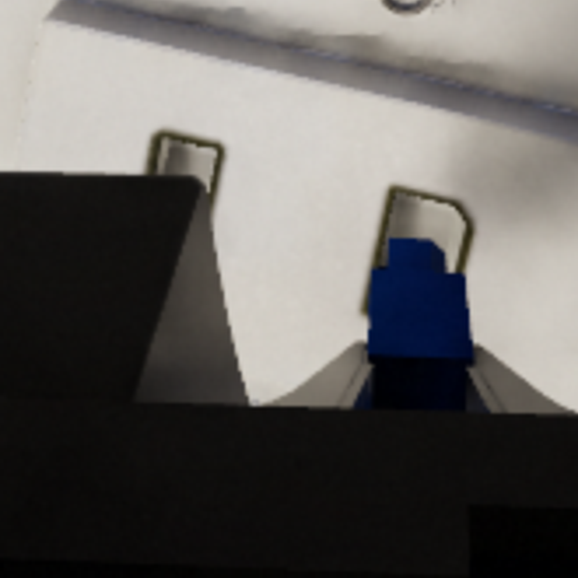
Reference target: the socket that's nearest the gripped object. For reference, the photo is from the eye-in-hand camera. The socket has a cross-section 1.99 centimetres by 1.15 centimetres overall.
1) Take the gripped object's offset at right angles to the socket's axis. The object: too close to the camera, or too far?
Too close

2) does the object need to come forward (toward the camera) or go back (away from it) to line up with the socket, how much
back, 5 mm

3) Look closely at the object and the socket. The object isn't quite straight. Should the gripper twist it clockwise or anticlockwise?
clockwise

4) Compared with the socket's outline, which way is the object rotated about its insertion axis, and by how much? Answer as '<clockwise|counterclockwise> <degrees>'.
counterclockwise 11
